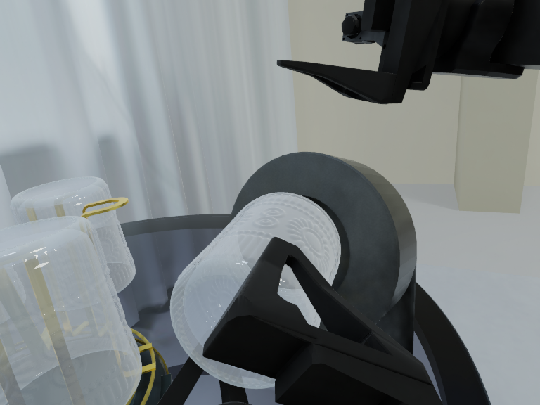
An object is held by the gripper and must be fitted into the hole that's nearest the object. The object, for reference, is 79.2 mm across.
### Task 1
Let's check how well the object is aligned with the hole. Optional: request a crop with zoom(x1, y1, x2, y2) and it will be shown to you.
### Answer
zoom(170, 110, 410, 350)
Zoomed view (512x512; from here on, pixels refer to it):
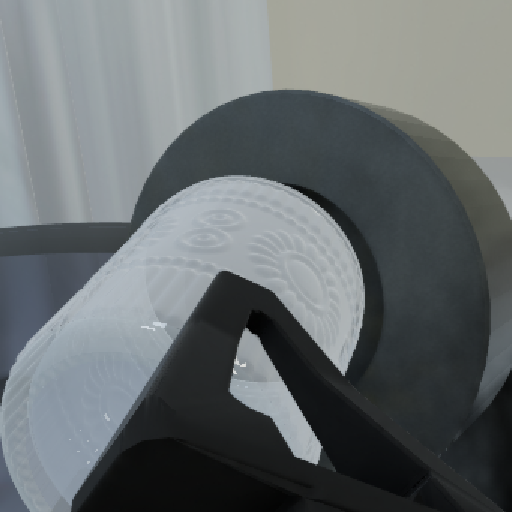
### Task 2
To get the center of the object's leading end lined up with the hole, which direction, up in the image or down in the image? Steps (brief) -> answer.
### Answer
Leading end at (246, 285), hole at (274, 296)
Gap along the axis ≈ 19.5 mm
Pushed straight in, it lands at (276, 279)
Its miss has a component of 16.2 px up in the image
Scale that way ≈ 2.8 px/mm
Offset = 16.2 / 2.8 = 5.8 mm
So: Down
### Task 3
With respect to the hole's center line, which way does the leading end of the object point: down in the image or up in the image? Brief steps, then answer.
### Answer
Leading end at (246, 285)
10 mm back along its center line: (238, 298)
If it were straight, that would be at (229, 289)
The difference has a component of 10.9 px down in the image
At about 3.1 px/mm, that's 10.9 / 3.1 = 3.5 mm
Its rear end leans asin(3.5 / 10) = 20° that way, so its leading end points up in the image
So: Up
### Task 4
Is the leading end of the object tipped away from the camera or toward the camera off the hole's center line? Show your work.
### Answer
Leading end at (246, 285)
10 mm back along its center line: (238, 298)
If it were straight, that would be at (229, 289)
The difference has a component of 5.1 px toward the camera
At about 2.52 px/mm, that's 5.1 / 2.52 = 2.0 mm
Its rear end leans asin(2.0 / 10) = 12° that way, so its leading end points away from the camera
So: Away
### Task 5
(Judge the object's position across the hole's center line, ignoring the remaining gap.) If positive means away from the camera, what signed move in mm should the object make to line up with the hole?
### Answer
+2.4 mm
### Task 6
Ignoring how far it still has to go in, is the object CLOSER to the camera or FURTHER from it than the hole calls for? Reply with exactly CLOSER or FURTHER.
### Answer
CLOSER
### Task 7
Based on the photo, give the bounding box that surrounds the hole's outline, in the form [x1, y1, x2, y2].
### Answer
[184, 182, 383, 411]
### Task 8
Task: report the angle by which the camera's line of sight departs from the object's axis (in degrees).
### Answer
29°
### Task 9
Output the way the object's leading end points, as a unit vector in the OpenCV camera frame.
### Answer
[0.29, -0.30, 0.91]
